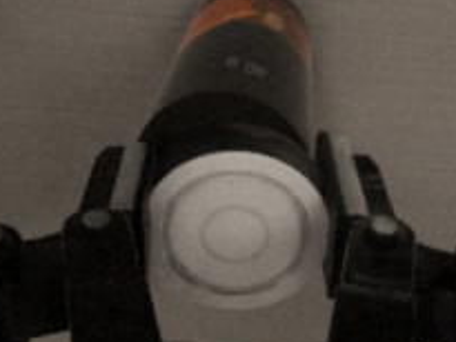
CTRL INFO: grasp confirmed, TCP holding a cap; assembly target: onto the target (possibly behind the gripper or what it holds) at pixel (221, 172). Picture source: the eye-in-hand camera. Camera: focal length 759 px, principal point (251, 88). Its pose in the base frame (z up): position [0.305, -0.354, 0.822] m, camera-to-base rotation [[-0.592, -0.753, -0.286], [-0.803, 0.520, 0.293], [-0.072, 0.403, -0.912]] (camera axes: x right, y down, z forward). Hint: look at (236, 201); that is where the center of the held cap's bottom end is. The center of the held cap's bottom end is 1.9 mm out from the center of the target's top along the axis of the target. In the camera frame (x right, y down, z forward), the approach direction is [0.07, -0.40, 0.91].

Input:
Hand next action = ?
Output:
Swing the cap's tail end 5° left, pivoting on its leading end. Move the cap 5 mm left and 6 mm toward the camera. Then slide it straight on.
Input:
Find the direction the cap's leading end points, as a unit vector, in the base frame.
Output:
[0.06, 0.05, -1.00]
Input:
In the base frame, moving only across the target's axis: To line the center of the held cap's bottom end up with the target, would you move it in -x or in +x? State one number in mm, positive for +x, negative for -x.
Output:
7
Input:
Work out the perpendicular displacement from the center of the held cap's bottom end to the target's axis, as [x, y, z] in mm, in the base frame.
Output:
[7.2, -1.0, 0.0]
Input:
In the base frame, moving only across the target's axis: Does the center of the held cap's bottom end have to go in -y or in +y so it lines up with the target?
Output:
-y
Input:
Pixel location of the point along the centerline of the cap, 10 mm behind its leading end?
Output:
(235, 227)
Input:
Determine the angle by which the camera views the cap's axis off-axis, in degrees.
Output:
34°
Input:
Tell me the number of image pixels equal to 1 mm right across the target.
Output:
4.4
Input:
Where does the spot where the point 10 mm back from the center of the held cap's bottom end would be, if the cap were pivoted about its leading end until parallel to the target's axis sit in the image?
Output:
(232, 226)
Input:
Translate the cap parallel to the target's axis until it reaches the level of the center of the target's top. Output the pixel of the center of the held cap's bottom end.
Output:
(237, 197)
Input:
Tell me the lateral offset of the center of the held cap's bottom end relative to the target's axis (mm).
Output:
7 mm
